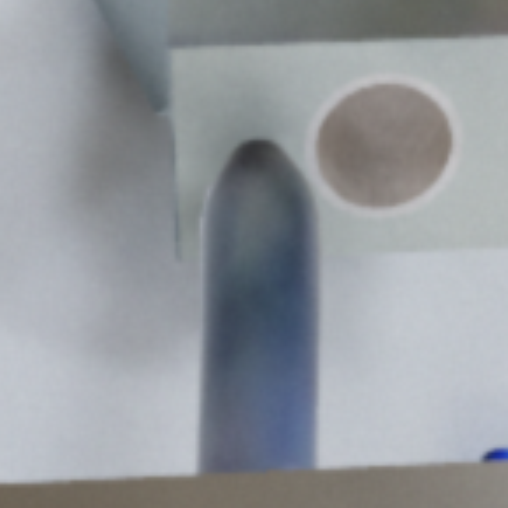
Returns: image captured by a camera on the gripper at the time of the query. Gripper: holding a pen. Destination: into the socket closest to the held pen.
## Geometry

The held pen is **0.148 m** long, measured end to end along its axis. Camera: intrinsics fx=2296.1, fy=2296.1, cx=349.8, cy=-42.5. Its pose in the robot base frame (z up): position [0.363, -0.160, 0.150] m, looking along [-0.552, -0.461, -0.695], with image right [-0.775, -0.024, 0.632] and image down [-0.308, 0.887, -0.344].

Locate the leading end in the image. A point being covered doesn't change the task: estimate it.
(258, 160)
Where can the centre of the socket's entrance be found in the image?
(383, 146)
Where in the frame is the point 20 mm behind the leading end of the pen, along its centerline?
(260, 273)
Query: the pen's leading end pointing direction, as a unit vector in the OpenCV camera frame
[-0.04, -0.51, 0.86]
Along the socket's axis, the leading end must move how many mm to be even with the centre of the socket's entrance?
3 mm
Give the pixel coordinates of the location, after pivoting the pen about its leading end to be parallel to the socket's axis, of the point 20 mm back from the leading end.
(263, 256)
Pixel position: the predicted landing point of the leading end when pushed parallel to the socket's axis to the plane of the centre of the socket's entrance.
(257, 146)
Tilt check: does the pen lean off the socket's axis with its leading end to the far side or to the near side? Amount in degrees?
6° to the near side
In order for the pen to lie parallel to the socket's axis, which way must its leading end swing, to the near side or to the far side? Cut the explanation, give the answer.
far side
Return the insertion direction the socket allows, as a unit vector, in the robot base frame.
[-0.32, -0.79, -0.53]
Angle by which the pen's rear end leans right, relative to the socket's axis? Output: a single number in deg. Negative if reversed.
-2
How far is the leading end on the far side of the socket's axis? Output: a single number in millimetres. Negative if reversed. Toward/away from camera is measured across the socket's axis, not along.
-2
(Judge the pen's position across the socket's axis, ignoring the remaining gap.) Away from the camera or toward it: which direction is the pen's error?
Toward the camera.
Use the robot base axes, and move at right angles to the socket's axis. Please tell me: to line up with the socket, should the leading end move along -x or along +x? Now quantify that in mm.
12 mm -x
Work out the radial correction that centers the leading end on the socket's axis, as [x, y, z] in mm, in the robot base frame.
[-11.7, -0.7, 8.3]
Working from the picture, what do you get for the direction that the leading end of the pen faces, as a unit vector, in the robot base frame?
[-0.28, -0.85, -0.45]
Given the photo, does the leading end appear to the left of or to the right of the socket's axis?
left
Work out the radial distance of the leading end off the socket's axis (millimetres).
14
